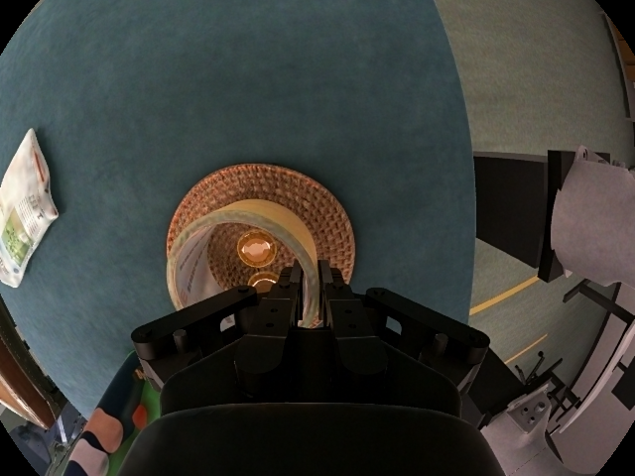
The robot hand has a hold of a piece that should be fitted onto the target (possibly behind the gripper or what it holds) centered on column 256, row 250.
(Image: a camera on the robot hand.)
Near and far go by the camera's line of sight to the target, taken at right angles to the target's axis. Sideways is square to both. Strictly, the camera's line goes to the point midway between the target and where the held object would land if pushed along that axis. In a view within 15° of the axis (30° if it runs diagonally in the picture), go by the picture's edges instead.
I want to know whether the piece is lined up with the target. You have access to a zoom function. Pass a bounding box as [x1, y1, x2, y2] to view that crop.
[130, 150, 340, 360]
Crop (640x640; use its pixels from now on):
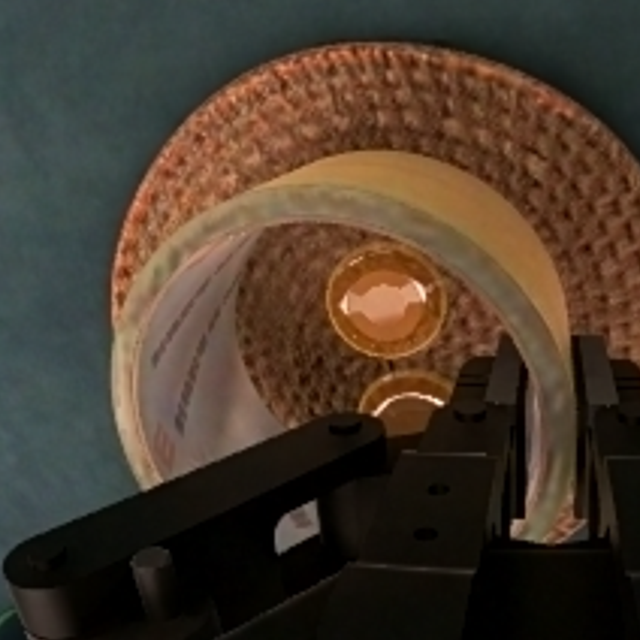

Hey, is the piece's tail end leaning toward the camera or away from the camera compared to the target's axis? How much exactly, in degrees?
1 degree toward

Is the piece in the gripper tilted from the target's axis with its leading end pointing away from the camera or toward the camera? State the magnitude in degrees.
1 degree away
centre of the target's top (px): [384, 306]

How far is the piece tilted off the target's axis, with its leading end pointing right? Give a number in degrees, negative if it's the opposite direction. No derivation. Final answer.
+5

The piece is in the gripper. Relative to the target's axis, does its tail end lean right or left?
left
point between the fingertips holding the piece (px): [551, 392]

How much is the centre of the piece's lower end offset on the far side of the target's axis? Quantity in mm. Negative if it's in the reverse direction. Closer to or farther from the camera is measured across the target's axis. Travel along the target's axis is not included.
+5.3

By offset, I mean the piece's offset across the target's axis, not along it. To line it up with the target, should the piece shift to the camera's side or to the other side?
the camera's side
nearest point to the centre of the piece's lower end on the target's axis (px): [381, 313]
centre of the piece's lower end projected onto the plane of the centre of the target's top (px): [386, 328]
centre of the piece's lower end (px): [383, 335]
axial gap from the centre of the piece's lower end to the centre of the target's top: 5.0 mm
